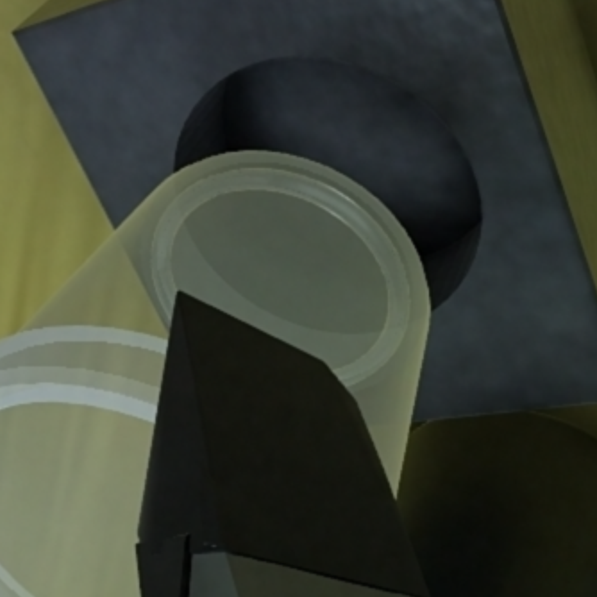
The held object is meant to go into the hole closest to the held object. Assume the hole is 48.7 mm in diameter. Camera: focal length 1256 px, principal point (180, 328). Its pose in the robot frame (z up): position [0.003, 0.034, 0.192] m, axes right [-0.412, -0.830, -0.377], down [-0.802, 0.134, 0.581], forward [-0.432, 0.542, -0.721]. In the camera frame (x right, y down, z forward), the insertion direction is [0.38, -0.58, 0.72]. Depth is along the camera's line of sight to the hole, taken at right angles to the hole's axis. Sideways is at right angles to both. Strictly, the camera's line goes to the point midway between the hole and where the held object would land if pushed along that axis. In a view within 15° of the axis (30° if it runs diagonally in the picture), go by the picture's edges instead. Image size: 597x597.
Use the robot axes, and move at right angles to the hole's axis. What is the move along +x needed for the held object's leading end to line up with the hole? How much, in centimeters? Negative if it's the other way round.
0.18

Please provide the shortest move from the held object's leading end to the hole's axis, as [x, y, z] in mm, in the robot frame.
[1.8, -1.5, 0.0]

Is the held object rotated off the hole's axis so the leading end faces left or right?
Left

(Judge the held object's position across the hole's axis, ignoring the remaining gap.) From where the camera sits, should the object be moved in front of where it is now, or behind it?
in front

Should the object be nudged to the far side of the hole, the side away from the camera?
No

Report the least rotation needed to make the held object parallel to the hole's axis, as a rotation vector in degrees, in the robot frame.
[-1, 1, 0]

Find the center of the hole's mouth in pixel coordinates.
(321, 204)

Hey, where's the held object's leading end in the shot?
(280, 279)

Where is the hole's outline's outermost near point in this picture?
(393, 80)

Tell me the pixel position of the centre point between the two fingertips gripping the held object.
(84, 470)

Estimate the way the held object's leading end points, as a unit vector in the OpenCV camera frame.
[0.35, -0.60, 0.72]

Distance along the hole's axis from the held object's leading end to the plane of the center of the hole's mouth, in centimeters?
1.76 cm

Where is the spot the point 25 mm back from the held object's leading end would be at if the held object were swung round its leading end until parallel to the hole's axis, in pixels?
(218, 385)

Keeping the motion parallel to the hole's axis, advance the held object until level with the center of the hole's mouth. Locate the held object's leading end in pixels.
(316, 215)
